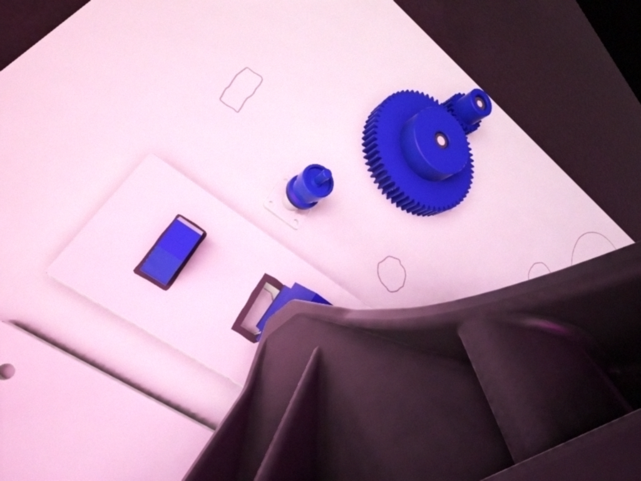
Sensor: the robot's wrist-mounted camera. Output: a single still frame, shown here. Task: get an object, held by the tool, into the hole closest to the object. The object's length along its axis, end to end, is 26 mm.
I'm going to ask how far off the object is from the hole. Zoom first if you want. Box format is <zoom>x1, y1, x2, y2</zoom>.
<zoom>220, 260, 330, 370</zoom>
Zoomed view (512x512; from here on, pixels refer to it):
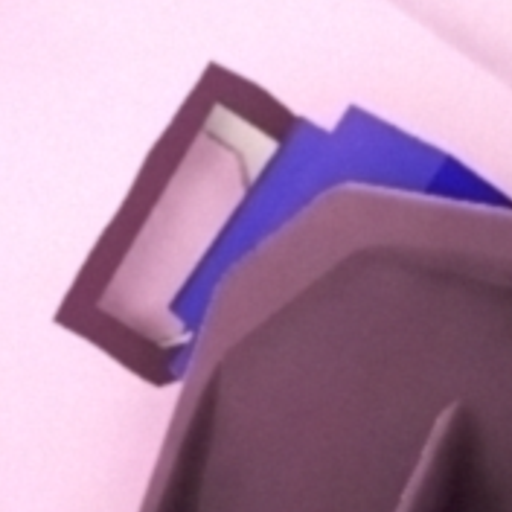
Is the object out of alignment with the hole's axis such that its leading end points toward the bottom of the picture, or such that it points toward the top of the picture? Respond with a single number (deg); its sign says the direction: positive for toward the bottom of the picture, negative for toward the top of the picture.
-17.8
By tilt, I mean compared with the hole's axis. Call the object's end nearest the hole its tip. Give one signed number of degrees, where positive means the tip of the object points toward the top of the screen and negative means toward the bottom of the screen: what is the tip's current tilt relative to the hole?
17.8
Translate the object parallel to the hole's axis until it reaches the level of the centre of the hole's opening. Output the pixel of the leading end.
[238, 243]
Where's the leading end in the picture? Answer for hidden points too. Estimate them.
[274, 237]
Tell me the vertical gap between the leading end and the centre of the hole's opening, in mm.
7.8
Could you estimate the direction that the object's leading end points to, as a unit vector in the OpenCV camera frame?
[-0.43, -0.10, 0.90]
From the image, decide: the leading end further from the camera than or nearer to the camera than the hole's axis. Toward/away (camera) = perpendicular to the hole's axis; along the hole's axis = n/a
further
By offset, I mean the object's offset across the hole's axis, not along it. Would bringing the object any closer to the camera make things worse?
No
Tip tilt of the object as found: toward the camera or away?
As found, the tip is tilted 3.7° away from the camera.
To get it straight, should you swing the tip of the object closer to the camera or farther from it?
closer
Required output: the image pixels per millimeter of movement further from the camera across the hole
12.6
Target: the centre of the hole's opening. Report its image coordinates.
[210, 233]
